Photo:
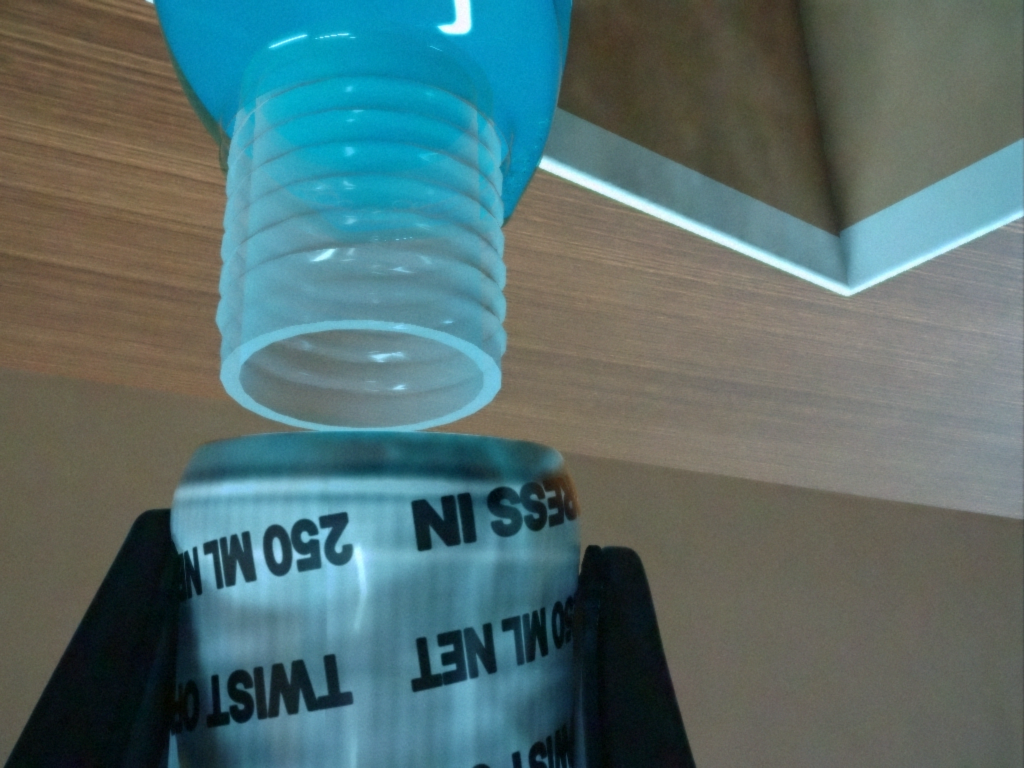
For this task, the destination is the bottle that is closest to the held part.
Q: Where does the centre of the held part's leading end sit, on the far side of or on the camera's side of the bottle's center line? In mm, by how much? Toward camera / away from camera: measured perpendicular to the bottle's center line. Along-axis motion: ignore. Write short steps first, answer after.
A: Leading end at [380, 450], bottle at [362, 382]
Gap along the axis ≈ 6.0 mm
Pushed straight on, it lands at [381, 384]
Its miss has a component of 1.2 px away from the camera
Scale that way ≈ 4.78 px/mm
Offset = 1.2 / 4.78 = 0.3 mm
Answer: 0.3 mm to the far side

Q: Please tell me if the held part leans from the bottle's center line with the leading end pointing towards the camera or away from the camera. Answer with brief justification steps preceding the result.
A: If it were straight, the held part would be seen about 69° from end-on
It's seen about 84° from end-on
Its tail end leans 84 - 69 = 15° away from the camera, so its leading end points towards the camera
Answer: towards

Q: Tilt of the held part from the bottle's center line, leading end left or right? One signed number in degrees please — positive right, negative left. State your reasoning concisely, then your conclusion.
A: Leading end at [380, 450]
20 mm back along its center line: [376, 698]
If it were straight, that would be at [378, 696]
The difference has a component of 1.8 px left
At about 12.84 px/mm, that's 1.8 / 12.84 = 0.1 mm
Its tail end leans asin(0.1 / 20) = 0° that way
Answer: 0

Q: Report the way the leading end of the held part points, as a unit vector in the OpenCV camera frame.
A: [0.00, -0.99, 0.16]

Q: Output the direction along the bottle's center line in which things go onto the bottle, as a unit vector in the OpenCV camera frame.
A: [-0.03, -0.91, 0.40]

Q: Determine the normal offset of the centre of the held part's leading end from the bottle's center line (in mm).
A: 1.6
